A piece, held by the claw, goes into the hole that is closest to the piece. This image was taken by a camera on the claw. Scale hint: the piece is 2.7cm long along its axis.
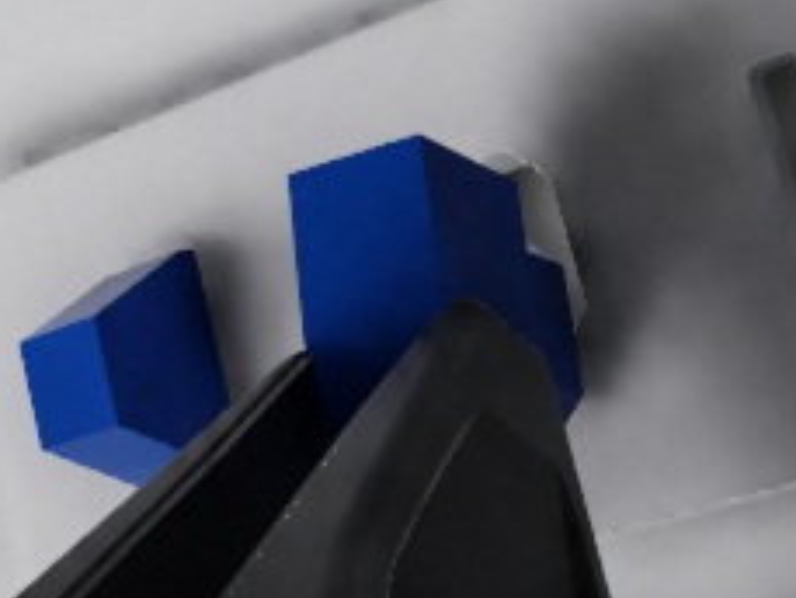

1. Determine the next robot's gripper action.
Swing the piece's back end 11° down in the image, pivoting on its leading end. Shift the piece 7 mm up in the image and 2 mm away from the camera. Then slide it straight in.
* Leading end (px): x=529, y=340
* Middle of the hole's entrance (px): x=517, y=257
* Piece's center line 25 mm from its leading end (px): x=379, y=293
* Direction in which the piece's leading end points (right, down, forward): [0.46, 0.28, 0.84]
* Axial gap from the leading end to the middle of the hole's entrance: 2 mm
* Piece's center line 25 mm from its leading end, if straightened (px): x=386, y=360
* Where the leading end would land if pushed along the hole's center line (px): x=541, y=339
